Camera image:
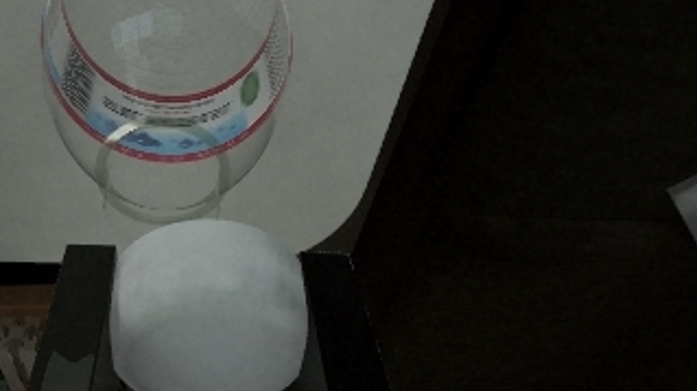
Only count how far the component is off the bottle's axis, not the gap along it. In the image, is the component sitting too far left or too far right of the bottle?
Right

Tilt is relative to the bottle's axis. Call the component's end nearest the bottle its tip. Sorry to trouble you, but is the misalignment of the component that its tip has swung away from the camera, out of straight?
Yes

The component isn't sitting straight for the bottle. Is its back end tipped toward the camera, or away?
Toward

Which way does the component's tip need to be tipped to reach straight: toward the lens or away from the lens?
Toward the lens, by 3.2°.

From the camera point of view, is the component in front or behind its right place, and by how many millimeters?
In front, 11.4 mm

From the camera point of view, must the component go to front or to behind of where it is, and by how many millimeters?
To behind, 11.4 mm

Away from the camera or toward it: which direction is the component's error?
Toward the camera.
